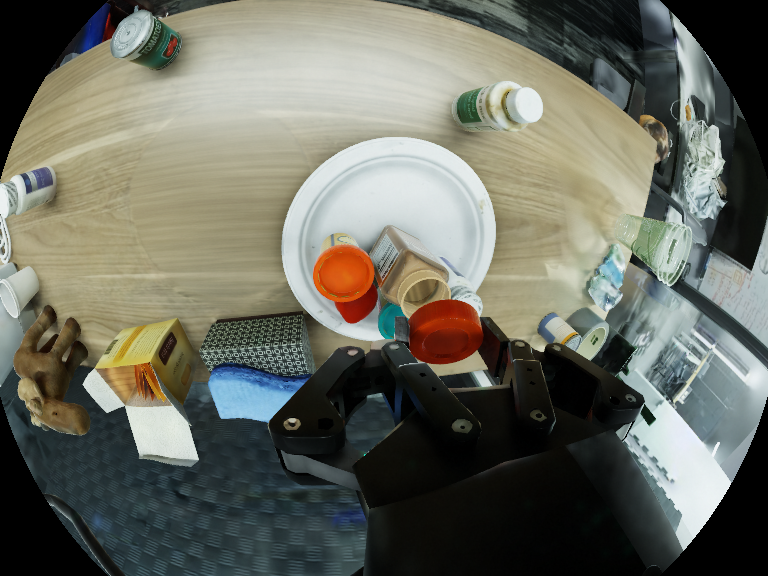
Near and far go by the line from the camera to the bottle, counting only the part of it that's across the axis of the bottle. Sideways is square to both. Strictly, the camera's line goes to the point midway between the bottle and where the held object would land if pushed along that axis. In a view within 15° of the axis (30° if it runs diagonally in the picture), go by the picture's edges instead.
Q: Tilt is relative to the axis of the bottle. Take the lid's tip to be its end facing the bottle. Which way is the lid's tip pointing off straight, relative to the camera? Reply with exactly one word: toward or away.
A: toward
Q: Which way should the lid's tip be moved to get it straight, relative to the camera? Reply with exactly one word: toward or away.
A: away
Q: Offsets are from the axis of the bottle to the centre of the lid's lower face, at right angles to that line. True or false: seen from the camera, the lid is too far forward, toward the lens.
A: True
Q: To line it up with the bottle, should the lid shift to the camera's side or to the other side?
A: the other side
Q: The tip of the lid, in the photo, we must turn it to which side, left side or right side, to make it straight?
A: left
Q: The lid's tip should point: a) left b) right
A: a
